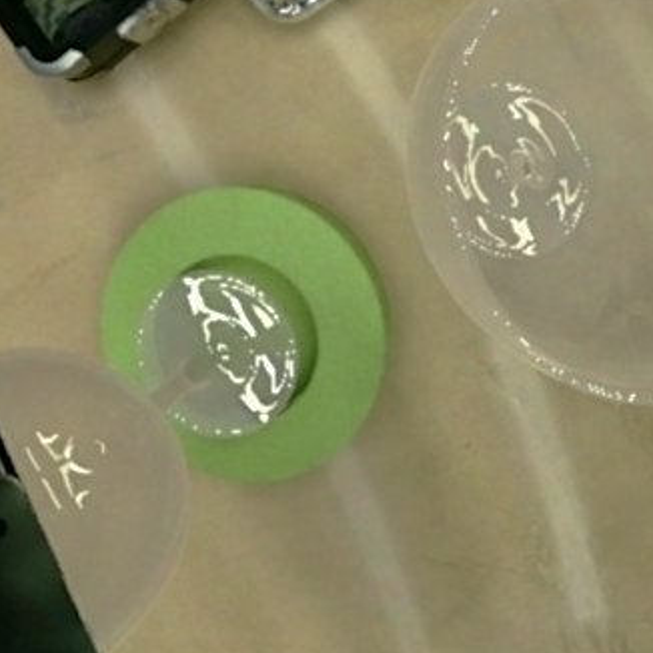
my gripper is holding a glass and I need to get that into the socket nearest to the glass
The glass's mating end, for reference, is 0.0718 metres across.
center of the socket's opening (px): [232, 342]
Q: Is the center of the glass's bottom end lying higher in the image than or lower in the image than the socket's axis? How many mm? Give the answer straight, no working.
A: lower, 5 mm
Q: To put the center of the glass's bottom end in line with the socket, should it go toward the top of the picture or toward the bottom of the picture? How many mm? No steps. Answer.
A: up, 5 mm
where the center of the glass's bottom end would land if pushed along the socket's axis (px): [220, 350]
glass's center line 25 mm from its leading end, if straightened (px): [193, 371]
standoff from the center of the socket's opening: 7 mm
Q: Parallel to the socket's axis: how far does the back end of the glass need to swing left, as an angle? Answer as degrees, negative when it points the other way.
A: 1
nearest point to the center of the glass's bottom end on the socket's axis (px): [227, 346]
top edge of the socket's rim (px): [240, 254]
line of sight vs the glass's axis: 24°
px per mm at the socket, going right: 2.3
